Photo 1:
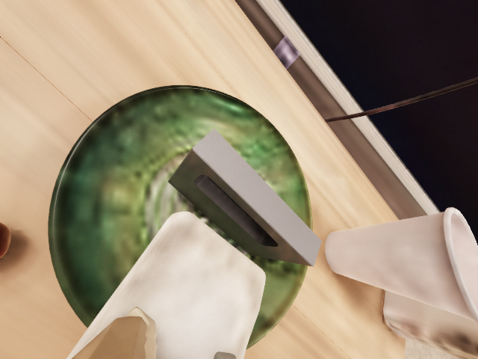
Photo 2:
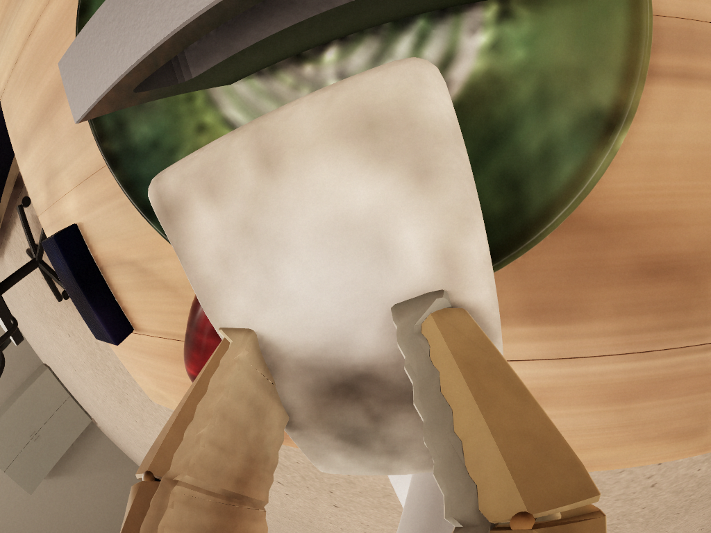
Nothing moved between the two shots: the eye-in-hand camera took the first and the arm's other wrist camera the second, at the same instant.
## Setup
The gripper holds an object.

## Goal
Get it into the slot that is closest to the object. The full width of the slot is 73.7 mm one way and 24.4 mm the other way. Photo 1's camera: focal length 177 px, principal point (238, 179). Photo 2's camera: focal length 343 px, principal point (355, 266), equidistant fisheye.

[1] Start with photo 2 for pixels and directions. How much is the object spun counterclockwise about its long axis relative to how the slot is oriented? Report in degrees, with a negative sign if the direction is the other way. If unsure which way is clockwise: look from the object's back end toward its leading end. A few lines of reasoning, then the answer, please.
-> Across its leading end, its midline runs from (166, 171) to (423, 55)
Matched to the slot, that would run from (178, 167) to (420, 51)
So it's rolled about 8° clockwise
Answer: -8
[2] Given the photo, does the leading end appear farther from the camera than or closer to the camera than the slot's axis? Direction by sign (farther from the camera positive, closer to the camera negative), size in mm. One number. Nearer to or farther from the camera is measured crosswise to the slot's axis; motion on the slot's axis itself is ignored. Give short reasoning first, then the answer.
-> Photo 2: leading end at (269, 114), slot at (252, 28)
Photo 1: leading end at (225, 243), slot at (236, 214)
Let g be the gap along the axis, d the offset away from photo 2's camera, and s the offset to the right in photo 2
s ≈ -2.3 mm
In photo 2 it looks 18.9 mm out along the axis: 0.96 g + 0.29 d = 18.9
In photo 1 it looks 4.0 mm across the axis (right is positive): -0.81 d + 0.59 s = 4.0
Solving: g = 21.7 mm, d = -6.6 mm
Answer: -6.6
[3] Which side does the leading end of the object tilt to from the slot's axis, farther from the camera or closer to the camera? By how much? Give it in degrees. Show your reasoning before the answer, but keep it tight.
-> Leading end at (269, 114)
50 mm back along its center line: (349, 314)
If it were straight, that would be at (339, 307)
The difference has a component of 12.1 px closer to the camera
At about 2.14 px/mm, that's 12.1 / 2.14 = 5.7 mm
Its back end leans asin(5.7 / 50) = 7° that way, so its leading end points farther from the camera
Answer: 7° farther
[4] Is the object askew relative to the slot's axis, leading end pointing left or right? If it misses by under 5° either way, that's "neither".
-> neither
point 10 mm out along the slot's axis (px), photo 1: (228, 225)
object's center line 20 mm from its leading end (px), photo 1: (208, 277)
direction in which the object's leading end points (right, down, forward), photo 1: [0.41, -0.72, 0.56]
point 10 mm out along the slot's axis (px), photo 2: (264, 66)
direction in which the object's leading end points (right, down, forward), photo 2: [-0.34, -0.88, -0.34]
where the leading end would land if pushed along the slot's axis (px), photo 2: (239, 24)
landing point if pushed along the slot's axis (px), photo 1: (243, 214)
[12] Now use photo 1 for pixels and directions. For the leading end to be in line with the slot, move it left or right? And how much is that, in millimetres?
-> 4.1 mm left
